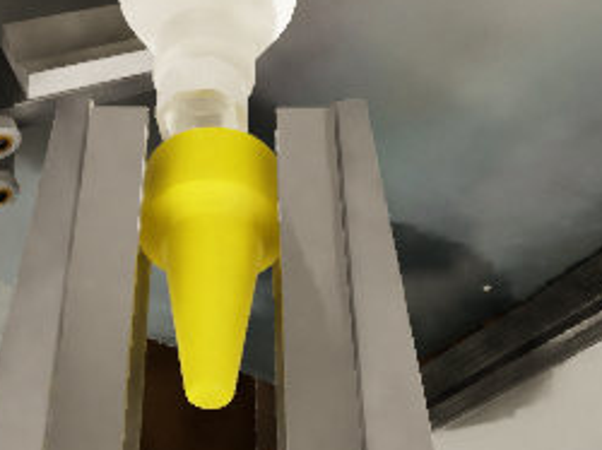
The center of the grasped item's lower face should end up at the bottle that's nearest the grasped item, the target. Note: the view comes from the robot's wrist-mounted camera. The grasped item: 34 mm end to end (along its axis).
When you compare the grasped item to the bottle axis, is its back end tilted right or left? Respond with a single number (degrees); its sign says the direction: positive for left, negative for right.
0
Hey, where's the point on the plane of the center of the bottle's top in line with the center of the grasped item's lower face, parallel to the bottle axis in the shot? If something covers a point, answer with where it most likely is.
[214, 100]
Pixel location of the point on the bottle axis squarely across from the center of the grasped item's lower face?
[198, 199]
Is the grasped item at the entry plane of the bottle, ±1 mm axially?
No
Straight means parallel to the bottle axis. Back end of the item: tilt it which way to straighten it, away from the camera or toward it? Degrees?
Away from the camera, 4°
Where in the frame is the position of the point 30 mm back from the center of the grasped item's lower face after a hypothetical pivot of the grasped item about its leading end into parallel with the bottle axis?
[209, 376]
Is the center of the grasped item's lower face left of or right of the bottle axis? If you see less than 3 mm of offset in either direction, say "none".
none
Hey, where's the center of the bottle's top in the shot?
[201, 122]
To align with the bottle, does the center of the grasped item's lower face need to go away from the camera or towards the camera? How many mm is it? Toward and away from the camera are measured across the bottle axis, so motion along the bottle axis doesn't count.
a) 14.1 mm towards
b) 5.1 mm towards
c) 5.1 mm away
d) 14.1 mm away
c
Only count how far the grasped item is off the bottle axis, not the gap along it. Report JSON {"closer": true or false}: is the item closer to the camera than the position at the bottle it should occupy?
{"closer": true}
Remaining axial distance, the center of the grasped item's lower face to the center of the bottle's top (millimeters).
16.1 mm
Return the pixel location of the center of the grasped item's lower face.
[213, 176]
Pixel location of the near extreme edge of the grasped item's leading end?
[215, 123]
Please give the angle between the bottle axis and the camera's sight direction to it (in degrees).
44°
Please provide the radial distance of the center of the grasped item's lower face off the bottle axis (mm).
5.4 mm
